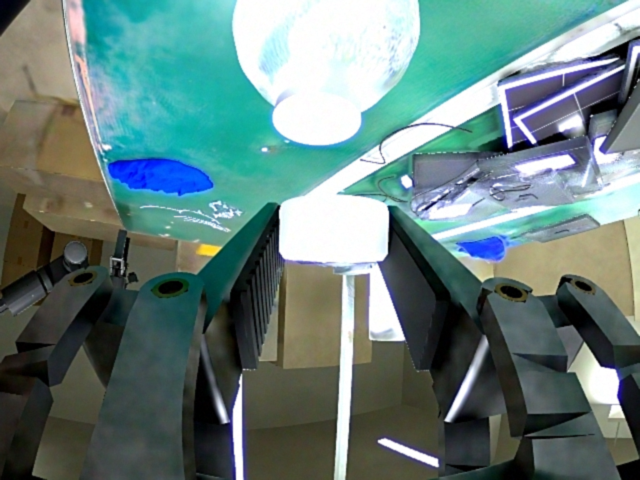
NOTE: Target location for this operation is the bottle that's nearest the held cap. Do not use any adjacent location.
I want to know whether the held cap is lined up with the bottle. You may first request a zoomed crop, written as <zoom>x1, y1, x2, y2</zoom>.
<zoom>160, 20, 430, 290</zoom>
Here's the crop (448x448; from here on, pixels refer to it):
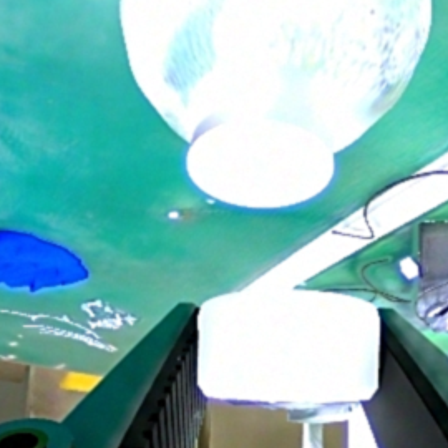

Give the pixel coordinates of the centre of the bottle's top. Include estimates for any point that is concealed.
(260, 168)

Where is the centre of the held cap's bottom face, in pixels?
(289, 311)

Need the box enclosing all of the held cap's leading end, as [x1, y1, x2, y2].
[199, 288, 379, 328]

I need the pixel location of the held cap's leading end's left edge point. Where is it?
(199, 310)

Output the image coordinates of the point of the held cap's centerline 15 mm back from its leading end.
(287, 387)

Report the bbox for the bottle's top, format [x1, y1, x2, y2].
[187, 119, 332, 206]

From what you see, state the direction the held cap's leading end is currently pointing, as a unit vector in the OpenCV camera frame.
[0.03, -0.99, 0.11]

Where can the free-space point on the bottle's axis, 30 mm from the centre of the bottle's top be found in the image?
(253, 302)

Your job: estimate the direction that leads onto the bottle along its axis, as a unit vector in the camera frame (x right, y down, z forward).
[0.03, -0.97, 0.25]

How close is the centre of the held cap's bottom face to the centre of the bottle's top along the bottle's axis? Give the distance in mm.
28.3 mm

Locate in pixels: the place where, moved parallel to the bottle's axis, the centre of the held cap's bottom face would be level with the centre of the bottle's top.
(290, 193)

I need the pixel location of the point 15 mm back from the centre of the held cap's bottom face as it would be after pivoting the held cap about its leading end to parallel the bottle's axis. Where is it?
(287, 385)

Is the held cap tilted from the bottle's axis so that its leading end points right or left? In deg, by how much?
0°

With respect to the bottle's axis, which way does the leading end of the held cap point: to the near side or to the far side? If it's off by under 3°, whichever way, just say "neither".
near side

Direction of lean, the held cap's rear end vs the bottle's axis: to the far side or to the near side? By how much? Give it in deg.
far side, 8°

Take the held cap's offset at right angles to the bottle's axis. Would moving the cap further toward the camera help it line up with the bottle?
Yes
